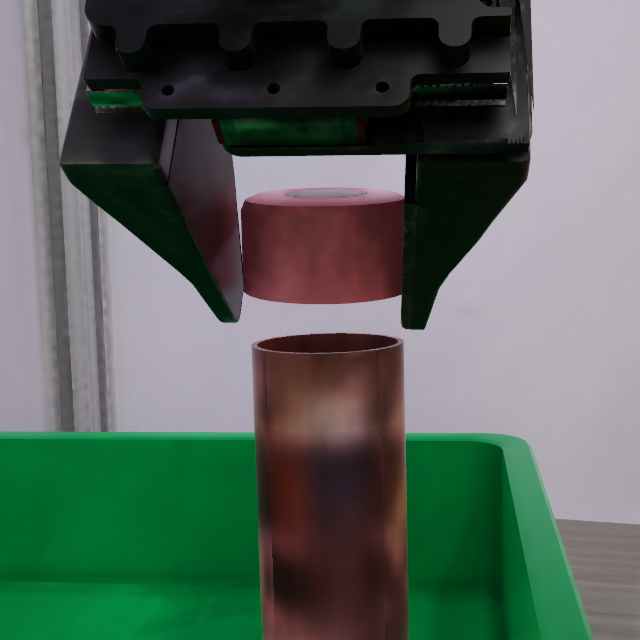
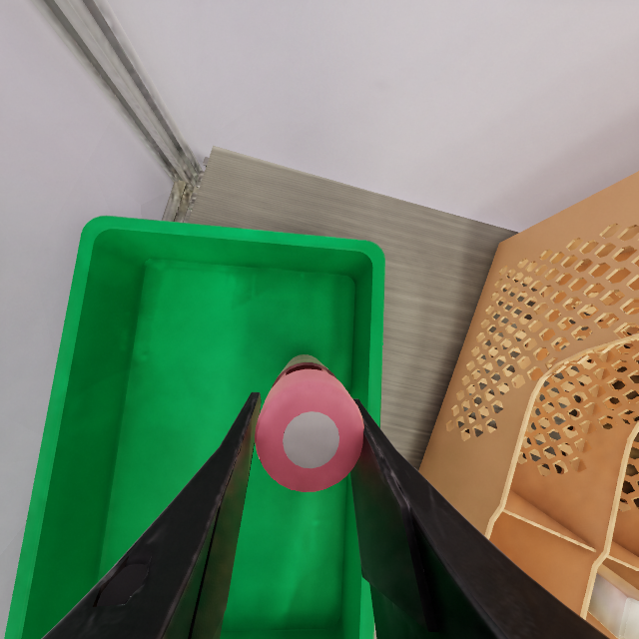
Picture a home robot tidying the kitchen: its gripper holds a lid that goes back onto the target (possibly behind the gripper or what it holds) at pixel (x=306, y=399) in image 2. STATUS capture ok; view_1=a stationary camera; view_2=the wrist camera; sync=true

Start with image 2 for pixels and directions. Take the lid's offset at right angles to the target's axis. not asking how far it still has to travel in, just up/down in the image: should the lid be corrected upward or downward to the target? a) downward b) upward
b

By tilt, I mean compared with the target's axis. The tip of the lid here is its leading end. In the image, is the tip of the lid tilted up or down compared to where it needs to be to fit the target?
up

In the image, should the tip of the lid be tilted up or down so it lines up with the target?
down
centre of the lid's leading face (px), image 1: [326, 287]
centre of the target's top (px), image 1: [327, 342]
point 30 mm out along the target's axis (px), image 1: [324, 231]
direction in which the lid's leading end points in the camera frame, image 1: [0.02, 0.98, 0.22]
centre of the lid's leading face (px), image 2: [308, 413]
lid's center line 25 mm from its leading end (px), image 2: [311, 439]
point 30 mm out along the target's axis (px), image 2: [308, 415]
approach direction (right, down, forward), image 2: [-0.08, 0.11, 0.99]
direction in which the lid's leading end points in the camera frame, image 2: [-0.10, 0.01, 1.00]
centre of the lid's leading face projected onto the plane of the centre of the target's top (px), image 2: [307, 405]
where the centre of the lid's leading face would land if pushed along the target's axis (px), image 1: [328, 344]
